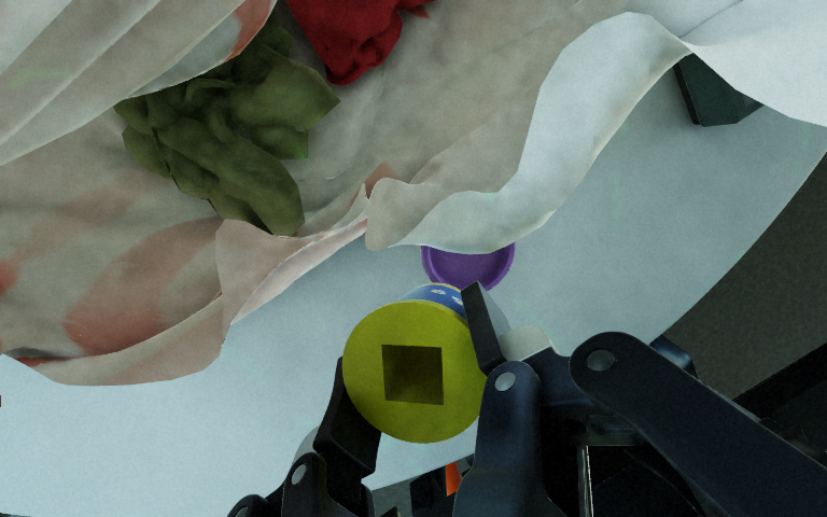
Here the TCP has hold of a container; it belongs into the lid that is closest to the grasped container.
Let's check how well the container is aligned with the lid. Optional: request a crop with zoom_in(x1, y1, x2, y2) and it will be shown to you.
zoom_in(290, 130, 580, 420)
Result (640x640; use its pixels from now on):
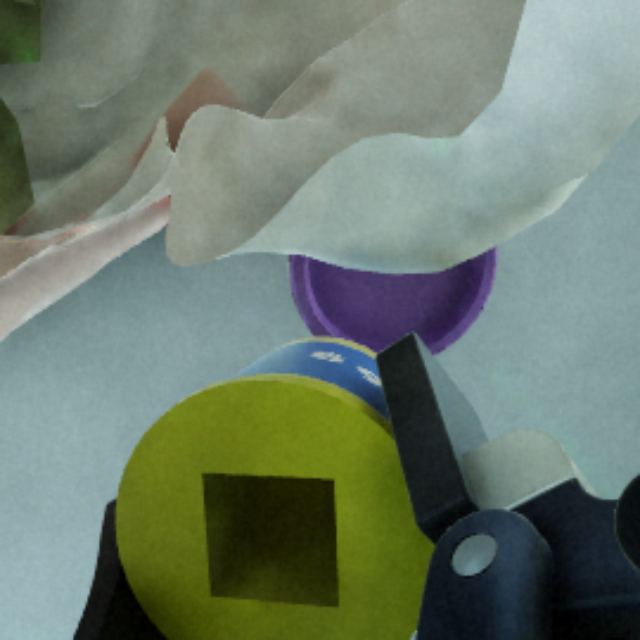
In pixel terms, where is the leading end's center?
[325, 426]
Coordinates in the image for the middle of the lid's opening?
[395, 266]
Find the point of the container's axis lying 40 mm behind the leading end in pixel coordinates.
[288, 526]
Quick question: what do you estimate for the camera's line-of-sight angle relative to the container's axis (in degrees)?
23.4 degrees
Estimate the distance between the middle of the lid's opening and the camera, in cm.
18.1 cm
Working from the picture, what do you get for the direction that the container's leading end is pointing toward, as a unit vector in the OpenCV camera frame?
[0.21, -0.19, 0.96]
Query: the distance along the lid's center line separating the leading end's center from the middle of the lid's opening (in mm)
32 mm
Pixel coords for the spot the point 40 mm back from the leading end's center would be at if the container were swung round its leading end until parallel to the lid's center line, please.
[367, 539]
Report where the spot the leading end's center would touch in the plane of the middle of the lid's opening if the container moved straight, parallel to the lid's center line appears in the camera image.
[304, 369]
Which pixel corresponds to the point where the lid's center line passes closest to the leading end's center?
[436, 303]
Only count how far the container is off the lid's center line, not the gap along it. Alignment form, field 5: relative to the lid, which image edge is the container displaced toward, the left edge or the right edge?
Left edge
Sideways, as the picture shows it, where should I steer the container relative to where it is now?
Further right
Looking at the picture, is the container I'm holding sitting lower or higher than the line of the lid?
lower
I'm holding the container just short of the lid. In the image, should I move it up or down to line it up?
up
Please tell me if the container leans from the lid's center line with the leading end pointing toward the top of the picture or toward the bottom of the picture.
down
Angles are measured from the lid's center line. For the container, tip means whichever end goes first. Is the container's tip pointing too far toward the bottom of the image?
Yes
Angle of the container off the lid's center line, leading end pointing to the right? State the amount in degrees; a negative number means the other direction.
17.3
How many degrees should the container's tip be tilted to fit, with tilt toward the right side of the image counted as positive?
-17.3°
